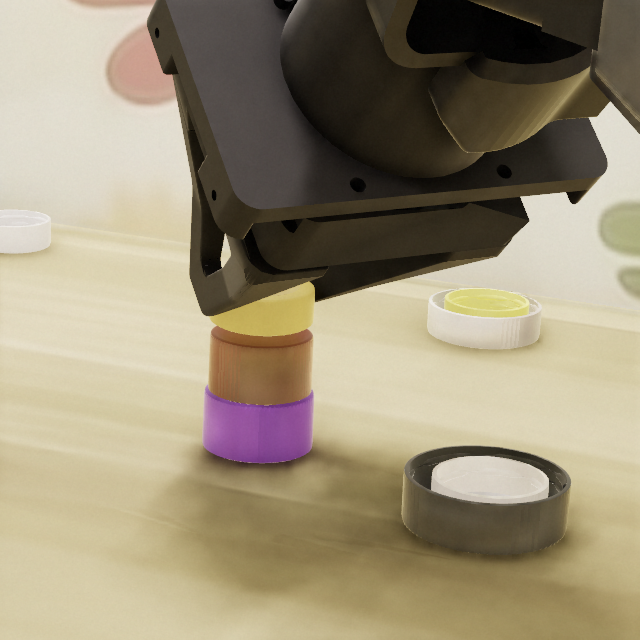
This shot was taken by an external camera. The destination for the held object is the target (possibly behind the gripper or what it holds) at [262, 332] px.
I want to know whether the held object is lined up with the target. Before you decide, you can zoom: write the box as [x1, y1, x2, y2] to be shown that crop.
[180, 250, 380, 450]
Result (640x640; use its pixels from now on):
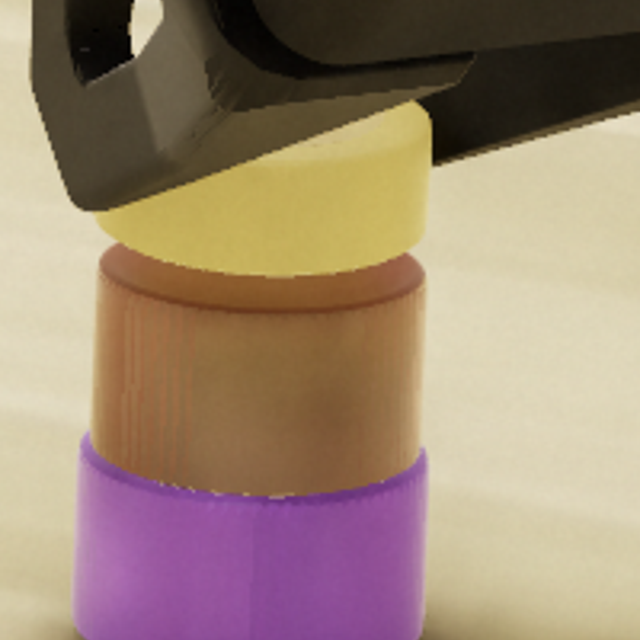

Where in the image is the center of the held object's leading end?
[260, 218]

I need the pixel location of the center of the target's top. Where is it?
[262, 262]

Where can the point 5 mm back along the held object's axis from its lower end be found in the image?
[262, 164]

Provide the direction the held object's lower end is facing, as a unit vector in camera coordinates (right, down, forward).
[-0.06, 0.94, 0.34]

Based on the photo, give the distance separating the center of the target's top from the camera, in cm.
50.8 cm

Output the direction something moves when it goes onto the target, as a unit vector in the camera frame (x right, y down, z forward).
[-0.05, 0.96, 0.28]

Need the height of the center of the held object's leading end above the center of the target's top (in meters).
0.0043 m

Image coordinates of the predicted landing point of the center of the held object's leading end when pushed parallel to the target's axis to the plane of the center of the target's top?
[258, 265]

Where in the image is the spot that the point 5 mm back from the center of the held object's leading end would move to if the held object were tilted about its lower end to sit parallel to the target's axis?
[262, 163]

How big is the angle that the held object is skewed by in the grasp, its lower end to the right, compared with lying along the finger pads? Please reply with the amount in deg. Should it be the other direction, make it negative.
0

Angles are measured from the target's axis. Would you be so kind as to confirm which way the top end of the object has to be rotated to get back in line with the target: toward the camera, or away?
Away

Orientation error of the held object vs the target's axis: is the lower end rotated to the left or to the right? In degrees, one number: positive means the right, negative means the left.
-1
